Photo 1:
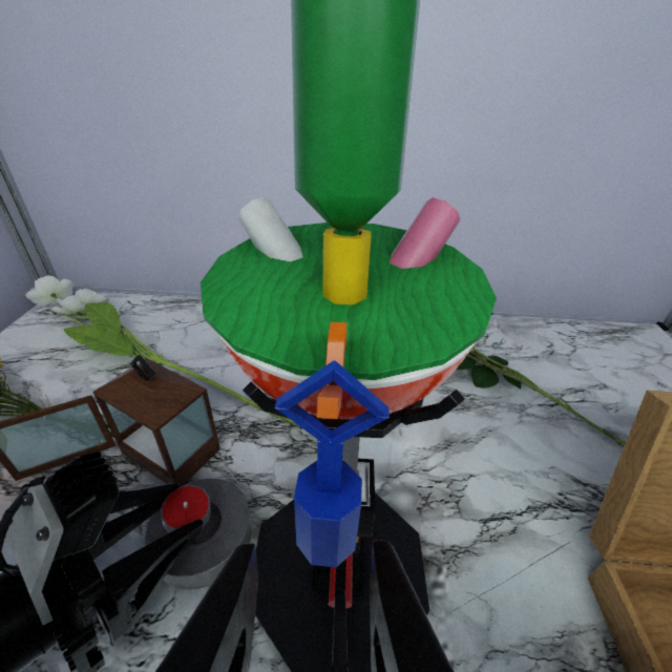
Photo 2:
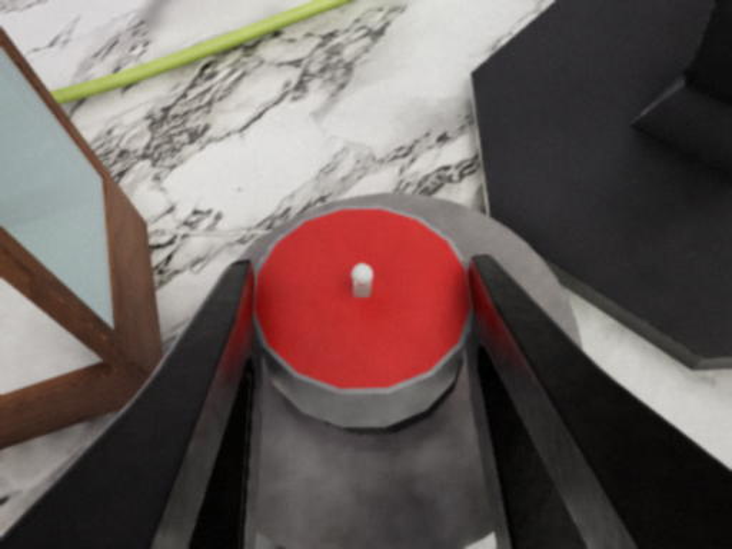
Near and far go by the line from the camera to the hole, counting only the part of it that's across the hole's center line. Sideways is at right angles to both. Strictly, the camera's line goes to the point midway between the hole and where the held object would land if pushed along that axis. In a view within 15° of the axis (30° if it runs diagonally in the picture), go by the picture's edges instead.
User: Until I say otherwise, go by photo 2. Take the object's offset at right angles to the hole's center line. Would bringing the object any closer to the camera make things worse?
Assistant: Yes
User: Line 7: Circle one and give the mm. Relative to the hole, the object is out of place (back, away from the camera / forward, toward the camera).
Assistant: Forward, toward the camera, 6.5 mm
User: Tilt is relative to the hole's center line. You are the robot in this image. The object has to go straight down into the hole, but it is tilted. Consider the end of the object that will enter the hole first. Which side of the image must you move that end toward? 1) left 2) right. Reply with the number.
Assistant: 2
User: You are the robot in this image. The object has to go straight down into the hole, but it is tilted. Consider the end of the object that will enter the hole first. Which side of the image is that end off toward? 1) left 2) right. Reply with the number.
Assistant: 1
